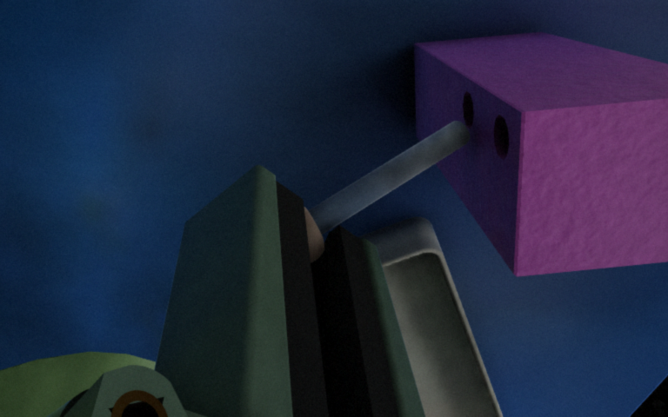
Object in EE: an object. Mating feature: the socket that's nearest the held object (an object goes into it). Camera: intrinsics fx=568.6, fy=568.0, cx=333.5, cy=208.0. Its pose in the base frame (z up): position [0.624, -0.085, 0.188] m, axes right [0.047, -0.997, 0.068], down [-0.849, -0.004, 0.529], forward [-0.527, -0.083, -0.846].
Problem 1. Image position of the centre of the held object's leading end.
(463, 130)
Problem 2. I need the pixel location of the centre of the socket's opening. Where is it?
(468, 110)
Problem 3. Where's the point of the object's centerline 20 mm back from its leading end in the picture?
(391, 173)
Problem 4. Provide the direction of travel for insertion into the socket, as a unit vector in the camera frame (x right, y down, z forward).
[1.00, -0.10, 0.02]
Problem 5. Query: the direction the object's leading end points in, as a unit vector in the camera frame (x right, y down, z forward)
[0.85, -0.51, 0.17]
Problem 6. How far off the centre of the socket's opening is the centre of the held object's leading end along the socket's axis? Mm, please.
1.8 mm
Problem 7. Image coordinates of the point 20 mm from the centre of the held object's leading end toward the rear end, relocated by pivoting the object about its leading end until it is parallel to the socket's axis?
(376, 138)
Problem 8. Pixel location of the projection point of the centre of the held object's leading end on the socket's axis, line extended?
(460, 110)
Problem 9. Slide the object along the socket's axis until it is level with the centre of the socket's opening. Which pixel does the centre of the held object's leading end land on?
(471, 129)
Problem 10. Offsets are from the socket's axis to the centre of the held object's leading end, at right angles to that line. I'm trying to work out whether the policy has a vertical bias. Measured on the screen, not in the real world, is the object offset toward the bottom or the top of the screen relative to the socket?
Bottom
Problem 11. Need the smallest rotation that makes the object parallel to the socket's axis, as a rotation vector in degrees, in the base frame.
[-21, -2, -17]
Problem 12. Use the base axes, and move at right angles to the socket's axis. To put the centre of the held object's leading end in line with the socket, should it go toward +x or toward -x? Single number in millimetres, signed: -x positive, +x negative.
-3.2
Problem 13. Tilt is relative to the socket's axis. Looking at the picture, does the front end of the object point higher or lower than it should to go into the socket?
higher
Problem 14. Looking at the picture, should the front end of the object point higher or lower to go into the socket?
lower
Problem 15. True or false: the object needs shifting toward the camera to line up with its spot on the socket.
False
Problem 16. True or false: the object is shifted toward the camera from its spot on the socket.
True
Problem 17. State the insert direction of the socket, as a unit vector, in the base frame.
[0.12, -0.99, 0.00]
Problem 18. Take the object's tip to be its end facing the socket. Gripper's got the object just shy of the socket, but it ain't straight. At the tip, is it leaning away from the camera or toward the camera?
Away
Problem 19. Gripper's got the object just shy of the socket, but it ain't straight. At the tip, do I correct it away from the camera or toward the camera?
Toward
